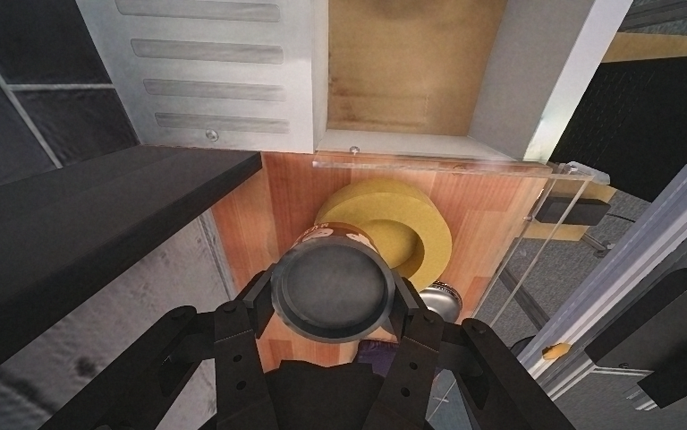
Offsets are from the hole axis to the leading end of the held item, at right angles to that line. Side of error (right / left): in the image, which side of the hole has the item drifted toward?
Left
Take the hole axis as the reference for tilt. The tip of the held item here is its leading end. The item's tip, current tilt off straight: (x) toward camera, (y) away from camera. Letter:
y
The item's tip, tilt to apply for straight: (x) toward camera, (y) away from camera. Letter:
x
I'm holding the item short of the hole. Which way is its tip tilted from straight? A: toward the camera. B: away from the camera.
B
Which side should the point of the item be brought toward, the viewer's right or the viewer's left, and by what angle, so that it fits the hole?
The viewer's right, 2.0°
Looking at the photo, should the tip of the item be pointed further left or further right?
It should be pointed further right.
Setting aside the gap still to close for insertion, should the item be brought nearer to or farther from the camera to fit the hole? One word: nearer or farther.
farther
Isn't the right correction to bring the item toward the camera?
No
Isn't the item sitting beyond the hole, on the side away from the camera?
No
